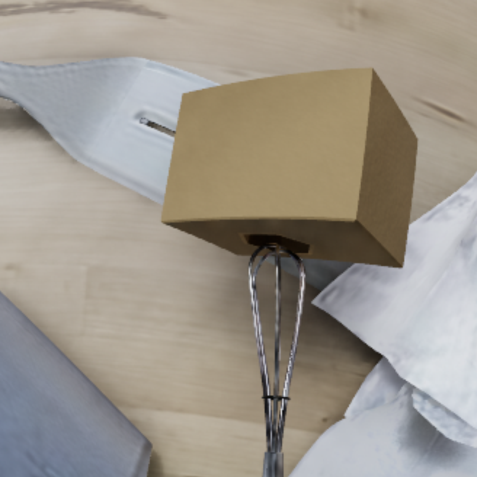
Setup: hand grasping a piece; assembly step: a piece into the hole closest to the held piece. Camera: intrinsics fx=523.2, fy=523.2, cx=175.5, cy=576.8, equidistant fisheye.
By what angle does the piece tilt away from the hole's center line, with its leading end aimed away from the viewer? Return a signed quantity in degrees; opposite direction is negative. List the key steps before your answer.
If it were straight, the piece would be seen about 76° from end-on
It's seen about 69° from end-on
Its back end leans 76 - 69 = 7° toward the viewer, so its leading end points away from the viewer
Final answer: 7
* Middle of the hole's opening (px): (277,243)
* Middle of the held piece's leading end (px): (277,243)
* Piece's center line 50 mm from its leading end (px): (275,402)
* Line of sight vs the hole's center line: 76°
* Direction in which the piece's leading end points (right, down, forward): [0.02, -0.96, -0.27]
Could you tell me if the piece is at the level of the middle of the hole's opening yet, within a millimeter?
Yes
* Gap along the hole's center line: 0.6 mm
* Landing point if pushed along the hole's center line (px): (277,241)
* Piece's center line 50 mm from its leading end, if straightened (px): (251,400)
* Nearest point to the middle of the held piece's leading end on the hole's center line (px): (277,245)
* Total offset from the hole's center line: 2.8 mm
